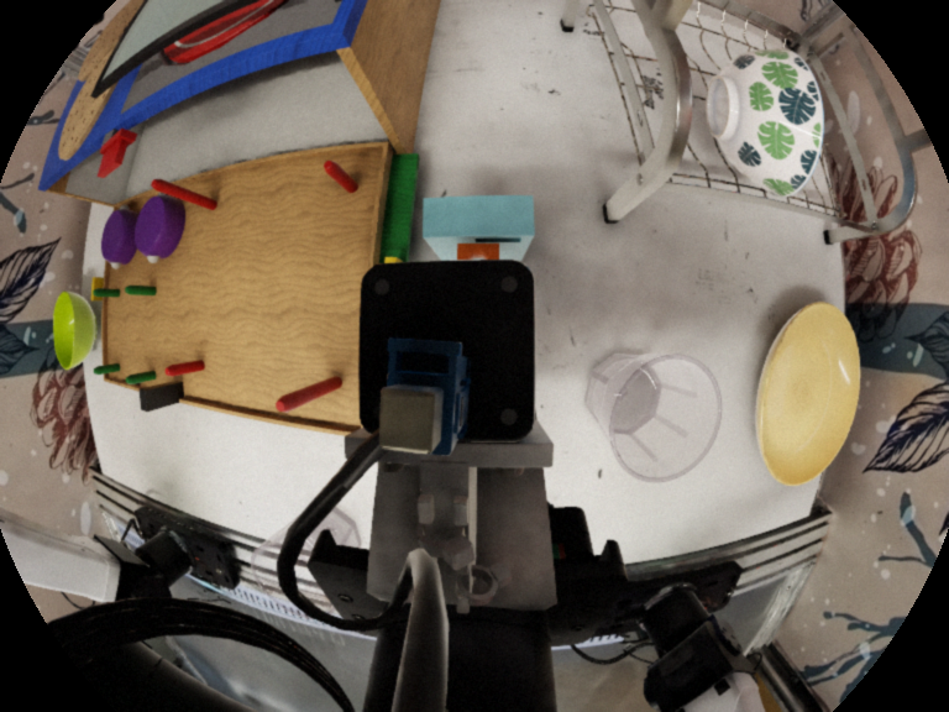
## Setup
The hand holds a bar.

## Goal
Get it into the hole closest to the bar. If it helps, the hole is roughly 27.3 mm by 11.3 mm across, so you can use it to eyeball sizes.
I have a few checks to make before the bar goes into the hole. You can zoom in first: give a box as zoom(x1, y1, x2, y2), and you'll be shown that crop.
zoom(430, 180, 570, 320)
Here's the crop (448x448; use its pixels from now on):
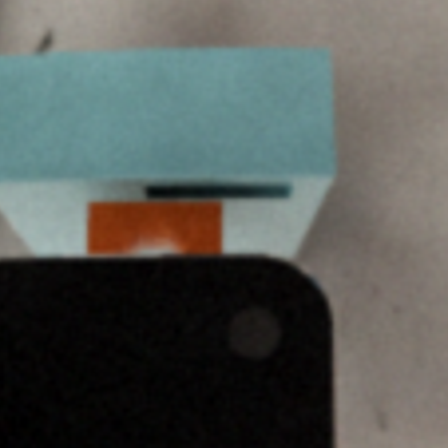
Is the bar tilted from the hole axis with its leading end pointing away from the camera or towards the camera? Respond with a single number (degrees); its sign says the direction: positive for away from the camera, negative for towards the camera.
6
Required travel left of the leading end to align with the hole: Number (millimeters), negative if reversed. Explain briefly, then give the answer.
Leading end at [155, 207], hole at [218, 191]
Gap along the axis ≈ 3.5 mm
Pushed straight in, it lands at [155, 189]
Its miss has a component of 63.8 px left
Scale that way ≈ 5.45 px/mm
Offset = 63.8 / 5.45 = 11.7 mm
Answer: -11.7
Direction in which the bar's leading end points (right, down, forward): [0.01, -1.00, 0.01]
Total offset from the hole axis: 11.9 mm
